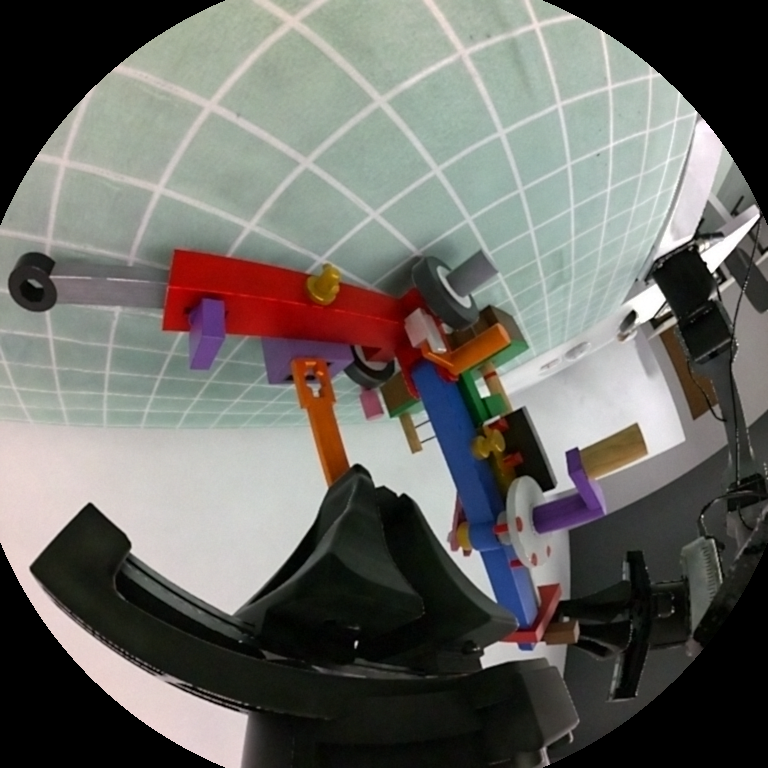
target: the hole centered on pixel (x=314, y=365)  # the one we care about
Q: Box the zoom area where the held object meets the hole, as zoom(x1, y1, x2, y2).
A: zoom(210, 320, 390, 500)
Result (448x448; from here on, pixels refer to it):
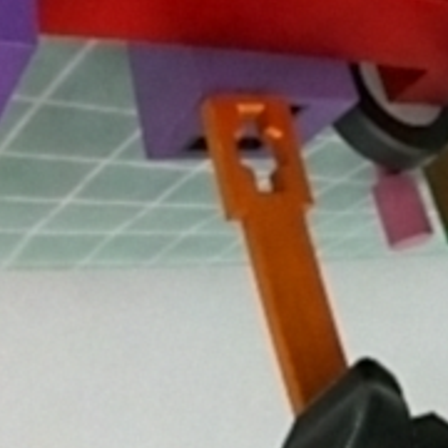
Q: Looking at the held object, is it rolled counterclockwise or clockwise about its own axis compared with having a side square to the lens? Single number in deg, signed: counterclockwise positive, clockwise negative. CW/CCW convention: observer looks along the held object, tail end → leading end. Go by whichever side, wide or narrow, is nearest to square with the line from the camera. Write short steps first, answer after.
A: Across its leading end, its midline runs from [204, 101] to [281, 102]
Square to the camera, that would run from [202, 112] to [285, 91]
So it's rolled about 30° clockwise
Final answer: -30
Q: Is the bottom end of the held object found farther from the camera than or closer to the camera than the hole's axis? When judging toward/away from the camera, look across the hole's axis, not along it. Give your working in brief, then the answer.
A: Leading end at [244, 101], hole at [259, 112]
Gap along the axis ≈ 2.9 mm
Pushed straight in, it lands at [241, 89]
Its miss has a component of 26.5 px closer to the camera
Scale that way ≈ 2.0 px/mm
Offset = 26.5 / 2.0 = 13.2 mm
Final answer: Closer
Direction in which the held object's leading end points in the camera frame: [-0.31, -0.90, 0.31]
